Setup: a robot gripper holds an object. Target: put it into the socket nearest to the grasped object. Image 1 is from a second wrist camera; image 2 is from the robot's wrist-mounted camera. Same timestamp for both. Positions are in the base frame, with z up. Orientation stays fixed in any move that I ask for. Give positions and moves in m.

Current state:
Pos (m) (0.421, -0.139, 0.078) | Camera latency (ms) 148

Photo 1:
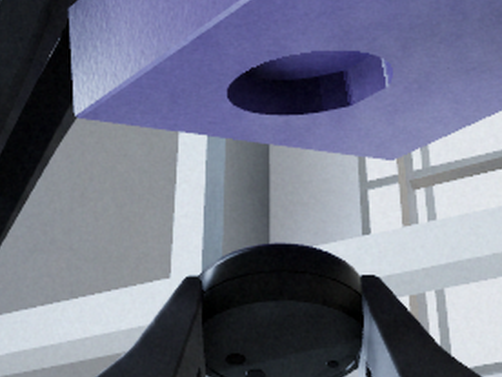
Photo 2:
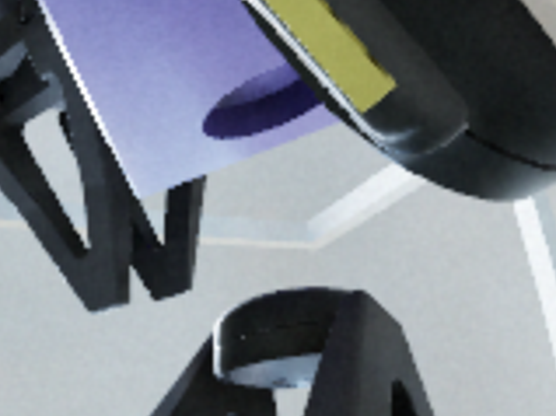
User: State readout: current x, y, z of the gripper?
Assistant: (0.421, -0.139, 0.078)
